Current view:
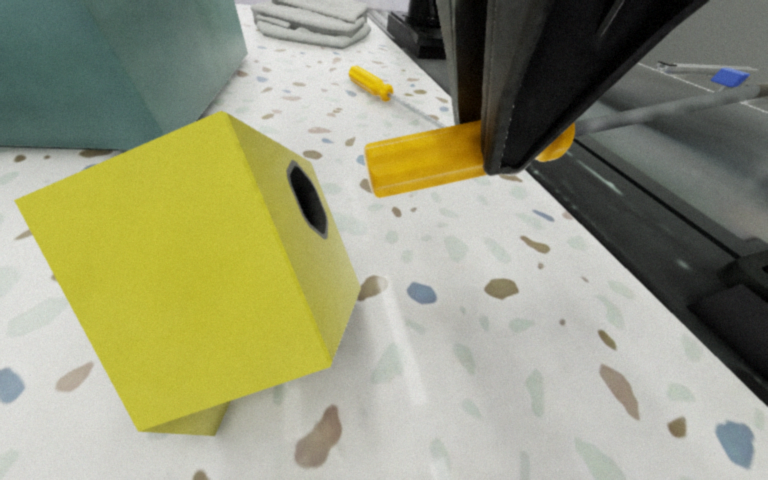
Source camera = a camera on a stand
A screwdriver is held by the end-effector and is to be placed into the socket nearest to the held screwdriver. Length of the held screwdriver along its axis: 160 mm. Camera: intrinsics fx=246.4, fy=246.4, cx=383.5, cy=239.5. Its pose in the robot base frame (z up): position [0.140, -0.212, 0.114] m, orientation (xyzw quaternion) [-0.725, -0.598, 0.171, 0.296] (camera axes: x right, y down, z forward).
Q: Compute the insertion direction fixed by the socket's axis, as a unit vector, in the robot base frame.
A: [0.01, -0.93, -0.37]
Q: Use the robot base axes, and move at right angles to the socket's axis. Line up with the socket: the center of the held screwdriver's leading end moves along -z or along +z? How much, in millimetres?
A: +z, 3.2 mm
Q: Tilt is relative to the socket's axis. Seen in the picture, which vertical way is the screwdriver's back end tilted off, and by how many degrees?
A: Down, 9°
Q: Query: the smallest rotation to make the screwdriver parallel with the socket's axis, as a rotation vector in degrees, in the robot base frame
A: [11, 0, 1]
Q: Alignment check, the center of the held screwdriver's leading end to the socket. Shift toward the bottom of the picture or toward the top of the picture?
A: Down
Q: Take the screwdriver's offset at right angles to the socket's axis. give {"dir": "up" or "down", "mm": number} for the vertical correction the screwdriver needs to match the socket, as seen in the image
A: {"dir": "down", "mm": 1.5}
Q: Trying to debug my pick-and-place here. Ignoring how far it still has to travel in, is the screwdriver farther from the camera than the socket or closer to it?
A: Farther
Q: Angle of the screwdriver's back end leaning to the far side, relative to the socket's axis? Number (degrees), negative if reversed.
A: 5
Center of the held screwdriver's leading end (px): [367, 172]
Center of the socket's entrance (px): [310, 200]
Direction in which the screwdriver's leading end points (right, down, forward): [-0.97, 0.22, -0.06]
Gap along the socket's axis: 19.2 mm
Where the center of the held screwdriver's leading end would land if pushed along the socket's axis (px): [314, 193]
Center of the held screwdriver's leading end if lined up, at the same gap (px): [368, 177]
